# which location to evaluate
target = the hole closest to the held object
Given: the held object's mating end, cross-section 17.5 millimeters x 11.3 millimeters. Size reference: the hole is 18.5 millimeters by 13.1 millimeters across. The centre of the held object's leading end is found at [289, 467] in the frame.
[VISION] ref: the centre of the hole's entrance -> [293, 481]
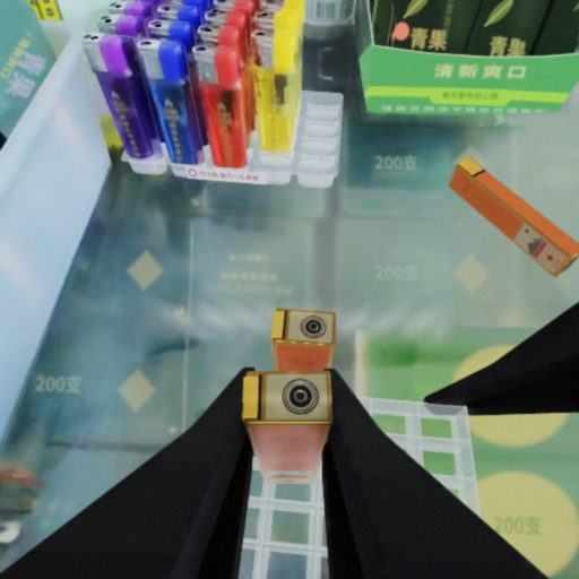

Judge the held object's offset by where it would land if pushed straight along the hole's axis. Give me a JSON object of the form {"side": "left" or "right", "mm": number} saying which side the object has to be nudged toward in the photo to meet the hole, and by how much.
{"side": "right", "mm": 2}

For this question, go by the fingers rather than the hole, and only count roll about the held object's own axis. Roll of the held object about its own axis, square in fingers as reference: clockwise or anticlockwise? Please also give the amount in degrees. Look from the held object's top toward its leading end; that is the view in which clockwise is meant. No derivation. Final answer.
2 degrees anticlockwise

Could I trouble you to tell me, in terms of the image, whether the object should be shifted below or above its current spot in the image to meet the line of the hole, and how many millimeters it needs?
Below, 2 mm

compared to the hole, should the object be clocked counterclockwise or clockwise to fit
clockwise

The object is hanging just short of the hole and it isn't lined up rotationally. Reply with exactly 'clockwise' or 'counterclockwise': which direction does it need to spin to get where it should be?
clockwise

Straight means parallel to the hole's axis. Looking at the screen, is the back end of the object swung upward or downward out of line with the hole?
downward

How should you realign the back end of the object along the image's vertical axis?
Tilt it up

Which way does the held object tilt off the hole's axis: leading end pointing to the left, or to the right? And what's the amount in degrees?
0 degrees

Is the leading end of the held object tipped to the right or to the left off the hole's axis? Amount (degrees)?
0 degrees
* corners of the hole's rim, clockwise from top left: [271, 460], [319, 465], [317, 502], [267, 497]
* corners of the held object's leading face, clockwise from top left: [265, 450], [313, 450], [314, 484], [264, 484]
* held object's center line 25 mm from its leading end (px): [289, 452]
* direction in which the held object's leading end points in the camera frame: [0.00, 0.51, 0.86]
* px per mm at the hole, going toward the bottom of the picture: 2.9

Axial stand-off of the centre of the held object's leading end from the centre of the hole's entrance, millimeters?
Hard to tell from nearly end-on: about 2 to 21 mm. A look from the side would help.
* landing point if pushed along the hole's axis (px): [289, 474]
